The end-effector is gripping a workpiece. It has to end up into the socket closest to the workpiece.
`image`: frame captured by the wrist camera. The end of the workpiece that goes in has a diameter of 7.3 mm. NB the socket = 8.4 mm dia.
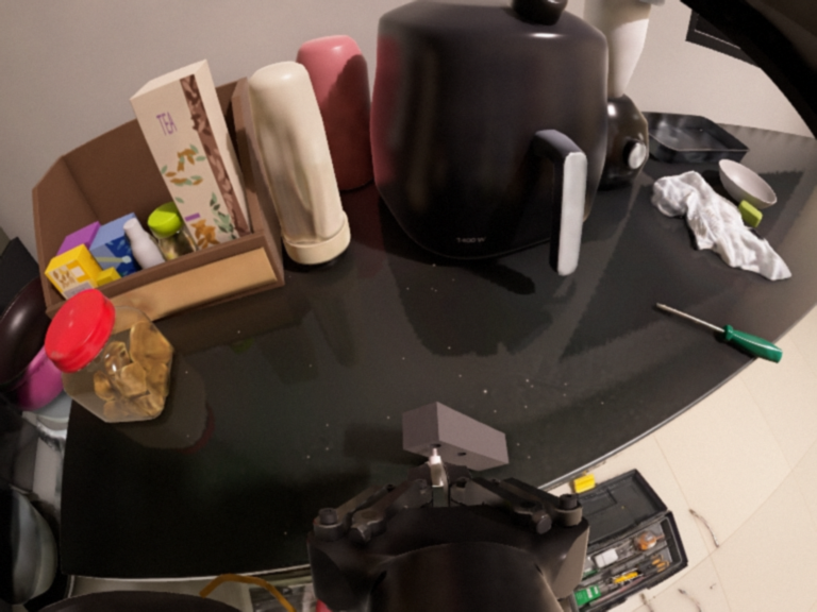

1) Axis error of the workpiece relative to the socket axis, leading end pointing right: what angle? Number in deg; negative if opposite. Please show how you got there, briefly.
Leading end at (434, 448)
20 mm back along its center line: (435, 480)
If it were straight, that would be at (435, 479)
The difference has a component of 0.1 px left
At about 1.69 px/mm, that's 0.1 / 1.69 = 0.1 mm
Its rear end leans asin(0.1 / 20) = 0° that way
Answer: 0

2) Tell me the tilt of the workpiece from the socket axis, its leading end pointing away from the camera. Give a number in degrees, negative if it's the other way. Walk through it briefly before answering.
If it were straight, the workpiece would be seen about 73° from end-on
It's seen about 82° from end-on
Its rear end leans 82 - 73 = 9° farther from the camera, so its leading end points closer to the camera
Answer: -9
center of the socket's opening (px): (434, 445)
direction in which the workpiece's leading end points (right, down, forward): [-0.03, -0.87, 0.50]
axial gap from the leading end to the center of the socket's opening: 1.5 mm
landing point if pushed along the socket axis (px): (433, 446)
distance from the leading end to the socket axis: 0.4 mm
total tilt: 9 degrees
